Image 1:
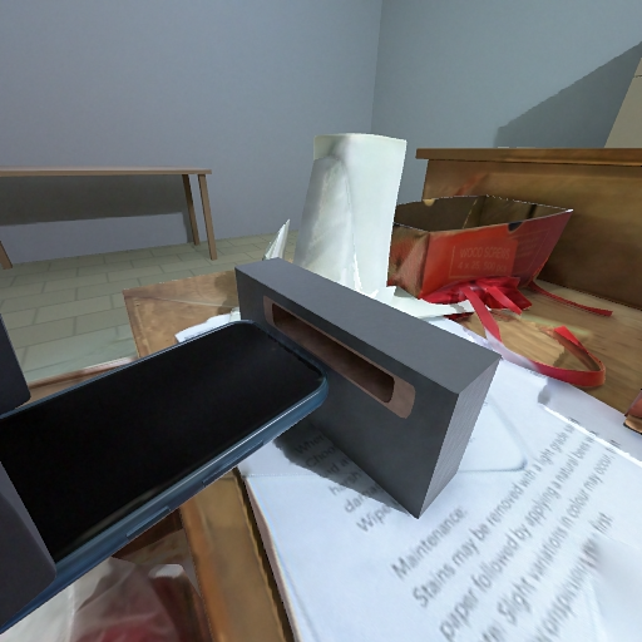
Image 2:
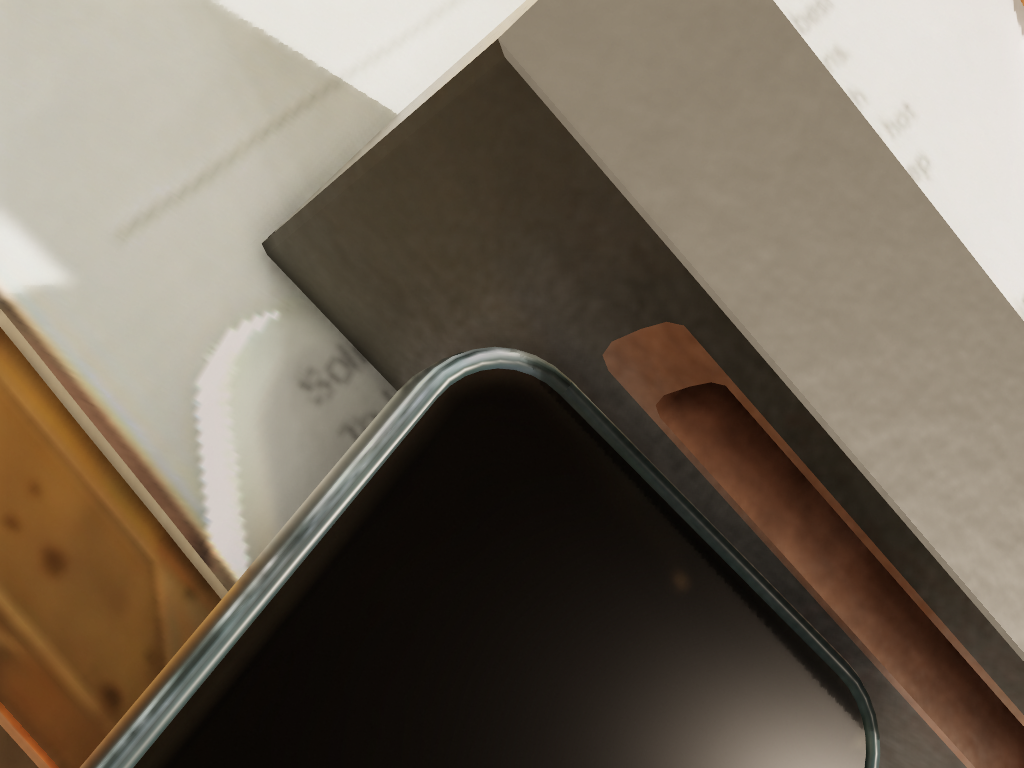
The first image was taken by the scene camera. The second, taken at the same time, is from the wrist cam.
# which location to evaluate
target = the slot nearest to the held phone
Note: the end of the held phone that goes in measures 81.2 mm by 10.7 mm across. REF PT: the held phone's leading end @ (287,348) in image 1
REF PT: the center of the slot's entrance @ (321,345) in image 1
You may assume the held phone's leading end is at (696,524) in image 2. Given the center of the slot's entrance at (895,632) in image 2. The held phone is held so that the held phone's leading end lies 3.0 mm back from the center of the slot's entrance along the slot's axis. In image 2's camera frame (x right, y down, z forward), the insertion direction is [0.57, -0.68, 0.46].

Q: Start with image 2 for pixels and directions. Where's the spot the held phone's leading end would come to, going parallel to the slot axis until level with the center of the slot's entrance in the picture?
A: (708,507)
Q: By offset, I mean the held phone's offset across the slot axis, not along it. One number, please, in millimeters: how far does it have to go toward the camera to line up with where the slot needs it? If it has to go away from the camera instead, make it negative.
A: -2.3 mm
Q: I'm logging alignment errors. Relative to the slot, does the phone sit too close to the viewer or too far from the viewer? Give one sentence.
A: It sits too close to the viewer.
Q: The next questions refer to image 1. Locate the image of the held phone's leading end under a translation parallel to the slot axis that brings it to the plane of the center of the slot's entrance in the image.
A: (291,346)
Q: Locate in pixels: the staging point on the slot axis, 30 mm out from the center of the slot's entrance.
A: (267,370)
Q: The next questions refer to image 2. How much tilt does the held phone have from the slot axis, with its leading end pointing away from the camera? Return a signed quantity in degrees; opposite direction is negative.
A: -4
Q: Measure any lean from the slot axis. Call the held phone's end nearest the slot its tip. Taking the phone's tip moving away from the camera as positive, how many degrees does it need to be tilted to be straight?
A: 4°
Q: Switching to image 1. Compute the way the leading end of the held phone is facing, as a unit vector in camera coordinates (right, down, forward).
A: [0.73, -0.36, 0.58]
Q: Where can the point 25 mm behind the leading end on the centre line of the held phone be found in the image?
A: (247,369)
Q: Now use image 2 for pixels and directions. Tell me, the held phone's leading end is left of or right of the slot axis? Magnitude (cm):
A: 2.73 cm left
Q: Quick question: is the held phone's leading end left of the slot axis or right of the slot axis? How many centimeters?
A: 2.73 cm left
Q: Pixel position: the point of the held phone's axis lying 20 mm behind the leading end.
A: (613,651)
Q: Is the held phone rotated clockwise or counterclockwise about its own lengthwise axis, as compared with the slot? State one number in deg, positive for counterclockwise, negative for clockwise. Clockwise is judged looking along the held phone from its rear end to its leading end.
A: 0
